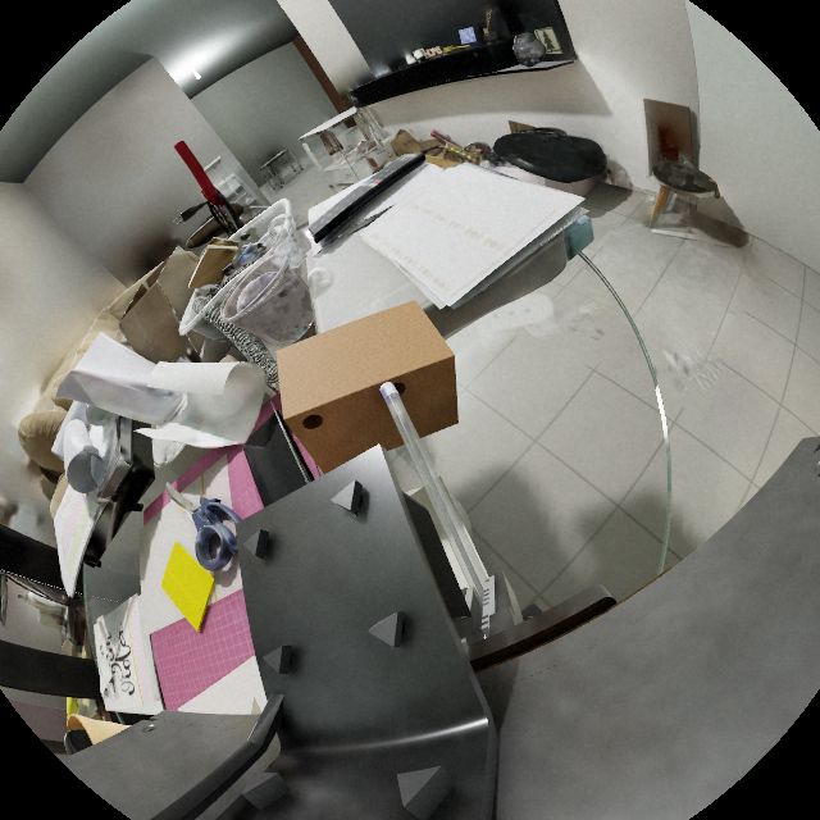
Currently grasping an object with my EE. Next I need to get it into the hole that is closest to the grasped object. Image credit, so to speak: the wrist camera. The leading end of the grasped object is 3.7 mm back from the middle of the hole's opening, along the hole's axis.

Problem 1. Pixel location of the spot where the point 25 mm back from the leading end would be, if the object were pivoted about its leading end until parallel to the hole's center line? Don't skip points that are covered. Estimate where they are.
(401, 421)
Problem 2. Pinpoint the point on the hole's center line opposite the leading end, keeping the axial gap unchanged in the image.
(397, 394)
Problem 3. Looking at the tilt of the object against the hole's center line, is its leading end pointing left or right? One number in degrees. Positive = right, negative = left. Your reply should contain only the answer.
-1
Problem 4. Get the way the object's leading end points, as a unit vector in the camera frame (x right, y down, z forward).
[-0.35, -0.71, 0.61]
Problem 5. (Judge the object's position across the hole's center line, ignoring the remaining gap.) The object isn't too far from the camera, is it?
No, it isn't.
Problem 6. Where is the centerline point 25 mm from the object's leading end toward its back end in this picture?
(402, 421)
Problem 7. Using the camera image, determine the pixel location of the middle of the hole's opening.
(395, 390)
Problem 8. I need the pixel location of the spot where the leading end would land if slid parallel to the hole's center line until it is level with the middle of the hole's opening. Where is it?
(384, 382)
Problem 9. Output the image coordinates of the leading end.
(386, 387)
